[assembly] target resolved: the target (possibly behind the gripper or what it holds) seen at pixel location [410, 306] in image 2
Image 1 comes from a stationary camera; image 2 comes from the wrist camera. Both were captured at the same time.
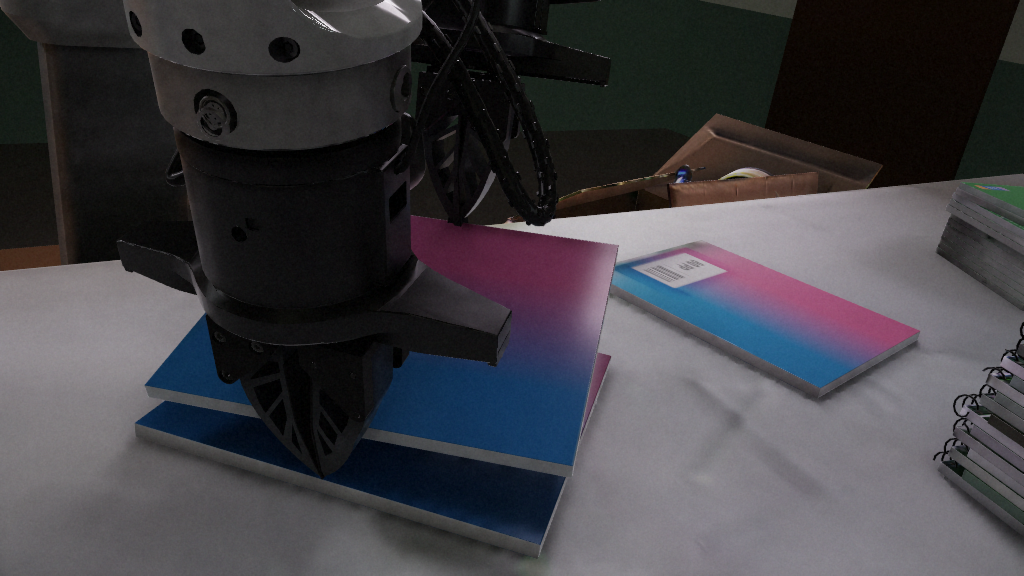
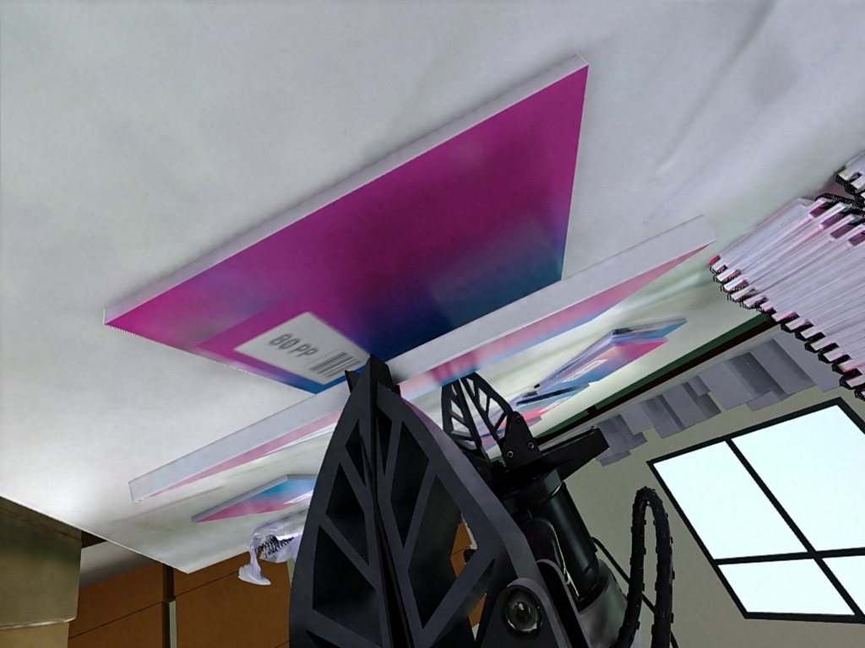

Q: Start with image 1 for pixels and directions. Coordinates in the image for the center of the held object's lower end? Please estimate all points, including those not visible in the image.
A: (410, 317)
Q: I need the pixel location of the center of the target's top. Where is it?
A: (406, 384)
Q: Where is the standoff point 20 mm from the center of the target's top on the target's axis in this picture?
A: (408, 352)
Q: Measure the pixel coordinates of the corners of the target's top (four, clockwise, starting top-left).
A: (133, 423), (321, 284), (612, 355), (540, 545)
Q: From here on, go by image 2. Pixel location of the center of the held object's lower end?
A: (434, 367)
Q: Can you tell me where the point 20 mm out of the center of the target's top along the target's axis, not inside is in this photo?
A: (422, 335)
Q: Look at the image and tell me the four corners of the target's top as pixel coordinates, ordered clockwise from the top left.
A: (101, 324), (590, 62), (559, 298), (340, 403)
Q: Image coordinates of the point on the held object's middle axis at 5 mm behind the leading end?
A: (438, 376)
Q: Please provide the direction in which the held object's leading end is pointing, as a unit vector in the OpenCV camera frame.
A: [-0.39, -0.90, 0.20]
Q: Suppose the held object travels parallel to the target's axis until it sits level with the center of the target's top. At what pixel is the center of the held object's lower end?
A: (409, 307)
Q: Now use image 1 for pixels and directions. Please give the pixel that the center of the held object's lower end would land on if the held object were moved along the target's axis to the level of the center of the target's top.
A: (405, 384)
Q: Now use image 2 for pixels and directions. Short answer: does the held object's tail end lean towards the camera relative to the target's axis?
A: no
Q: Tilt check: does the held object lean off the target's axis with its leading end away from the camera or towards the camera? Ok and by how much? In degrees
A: 14.5° towards
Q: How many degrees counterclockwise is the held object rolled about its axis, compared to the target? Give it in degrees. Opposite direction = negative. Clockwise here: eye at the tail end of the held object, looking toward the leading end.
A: +4.6
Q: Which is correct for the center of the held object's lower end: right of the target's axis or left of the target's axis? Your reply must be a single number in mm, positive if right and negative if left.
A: -0.6
